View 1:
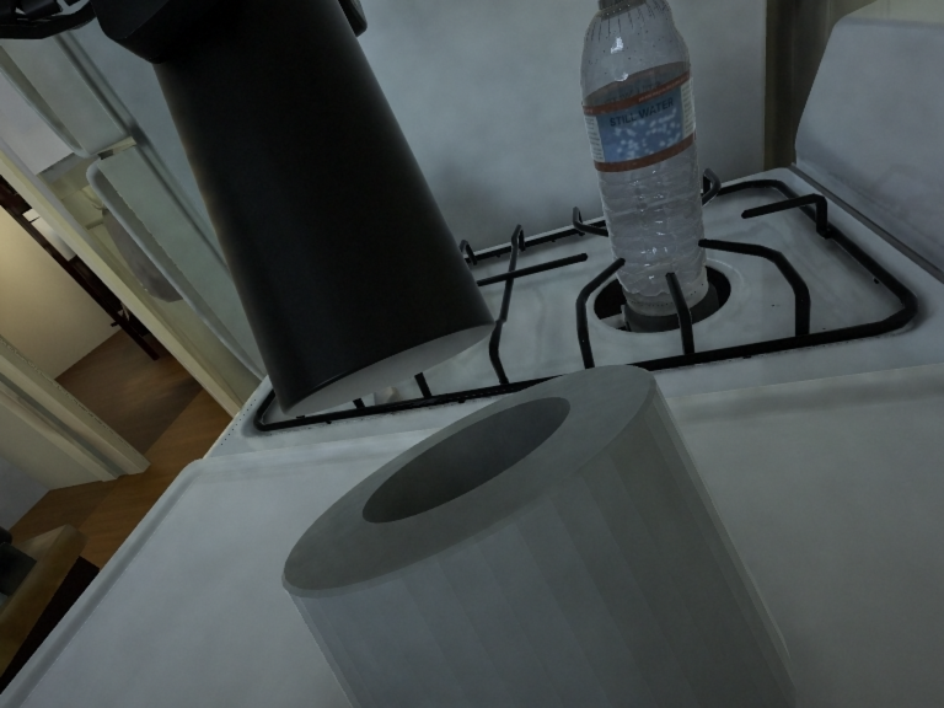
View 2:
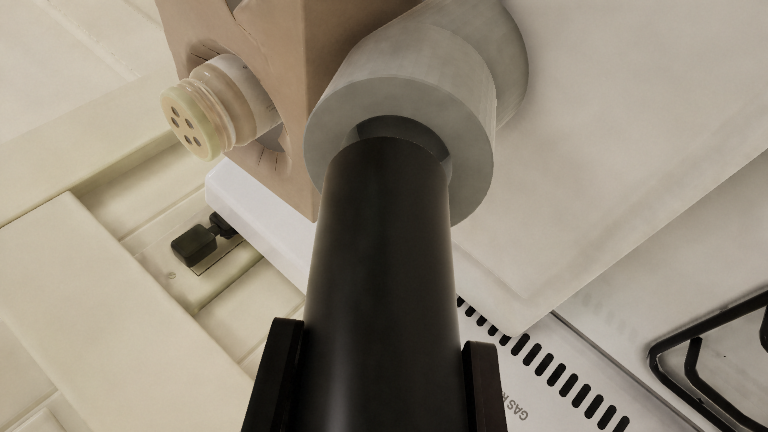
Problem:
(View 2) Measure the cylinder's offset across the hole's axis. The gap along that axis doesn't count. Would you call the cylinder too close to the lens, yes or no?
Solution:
Yes
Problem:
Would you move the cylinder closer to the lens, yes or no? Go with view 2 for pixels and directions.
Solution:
No
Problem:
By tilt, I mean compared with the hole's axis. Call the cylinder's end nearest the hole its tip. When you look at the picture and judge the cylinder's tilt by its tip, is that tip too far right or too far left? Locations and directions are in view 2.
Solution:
The tip is too far left.
